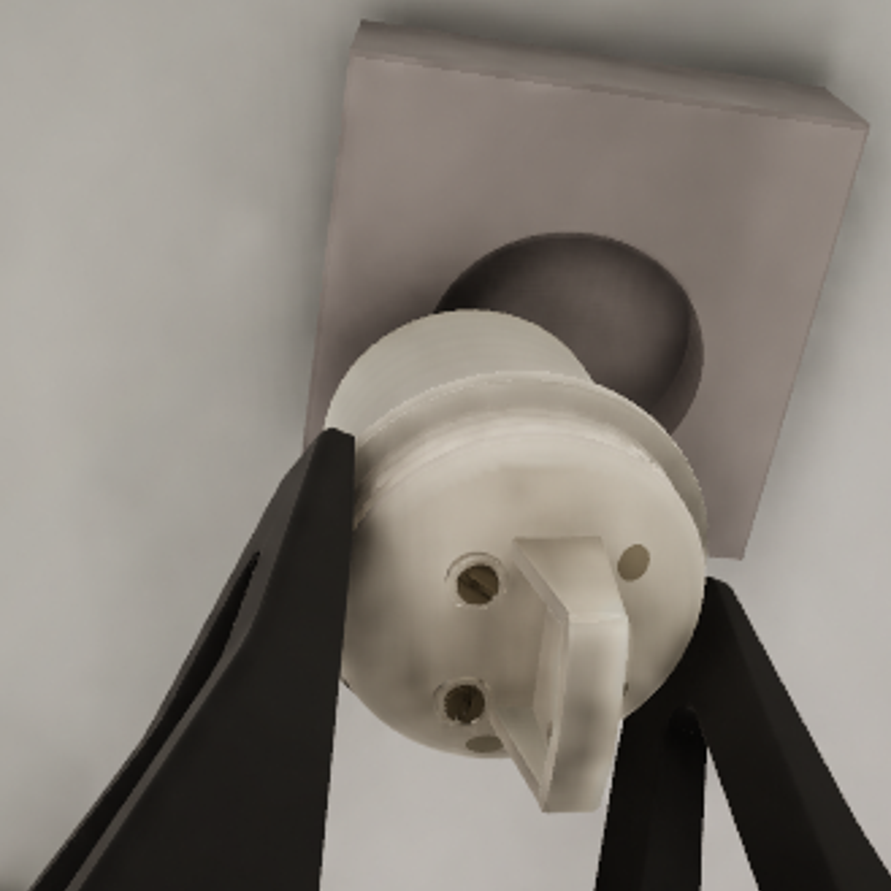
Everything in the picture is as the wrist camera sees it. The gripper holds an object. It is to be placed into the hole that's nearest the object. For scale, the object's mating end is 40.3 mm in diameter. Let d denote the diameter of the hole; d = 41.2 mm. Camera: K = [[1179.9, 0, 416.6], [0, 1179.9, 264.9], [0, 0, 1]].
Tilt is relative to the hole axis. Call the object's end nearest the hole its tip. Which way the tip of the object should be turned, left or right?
It should be turned to the right.
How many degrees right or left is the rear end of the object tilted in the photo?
9.2° right.
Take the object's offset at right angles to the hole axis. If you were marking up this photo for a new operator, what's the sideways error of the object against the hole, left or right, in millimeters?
Left, 16 mm
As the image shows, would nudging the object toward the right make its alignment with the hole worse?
No
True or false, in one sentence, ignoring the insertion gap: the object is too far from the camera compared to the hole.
True, it is too far from the camera.
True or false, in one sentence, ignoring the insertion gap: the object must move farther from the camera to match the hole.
False, it must not move farther from the camera.
